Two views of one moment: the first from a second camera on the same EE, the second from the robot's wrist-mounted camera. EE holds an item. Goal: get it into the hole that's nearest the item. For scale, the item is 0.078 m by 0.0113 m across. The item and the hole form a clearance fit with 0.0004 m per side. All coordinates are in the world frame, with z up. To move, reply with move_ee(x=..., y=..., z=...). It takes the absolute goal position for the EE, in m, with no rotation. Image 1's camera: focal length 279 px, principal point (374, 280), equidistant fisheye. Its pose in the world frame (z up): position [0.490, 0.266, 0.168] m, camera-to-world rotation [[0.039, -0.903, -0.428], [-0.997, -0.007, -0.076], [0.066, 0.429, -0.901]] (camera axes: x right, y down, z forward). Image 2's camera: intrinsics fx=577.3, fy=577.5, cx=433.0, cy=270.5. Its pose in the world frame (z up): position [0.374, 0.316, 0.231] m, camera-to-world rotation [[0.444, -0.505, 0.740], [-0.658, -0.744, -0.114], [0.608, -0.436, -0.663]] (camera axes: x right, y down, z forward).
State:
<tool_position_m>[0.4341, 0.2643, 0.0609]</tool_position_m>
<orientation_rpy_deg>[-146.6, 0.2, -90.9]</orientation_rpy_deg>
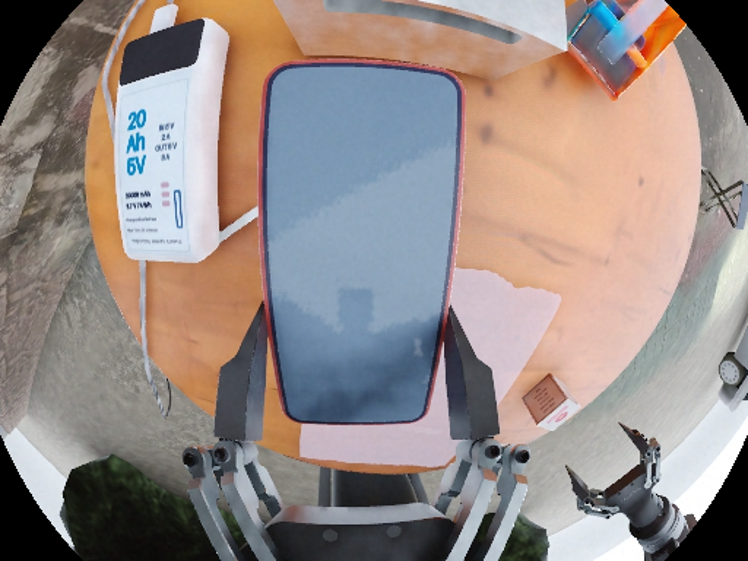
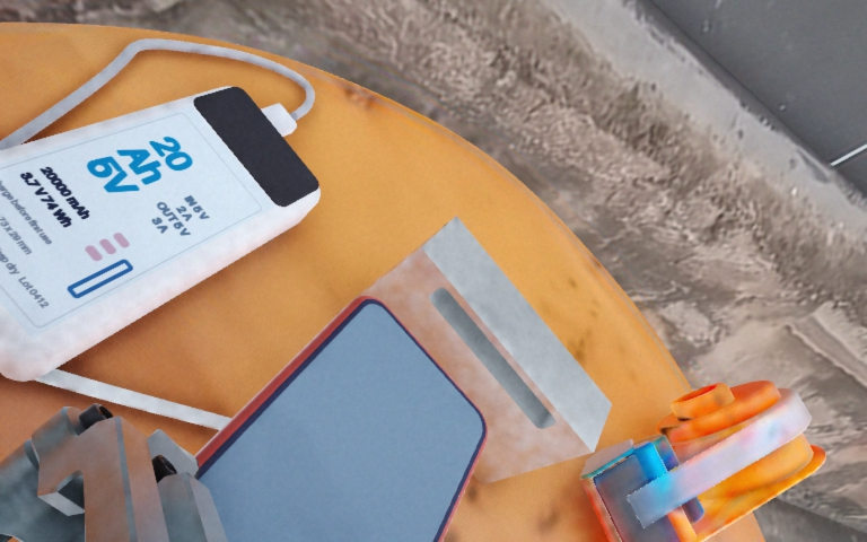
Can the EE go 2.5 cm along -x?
move_ee(x=0.4091, y=0.2643, z=0.0609)
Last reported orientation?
[-146.6, 0.2, -90.9]
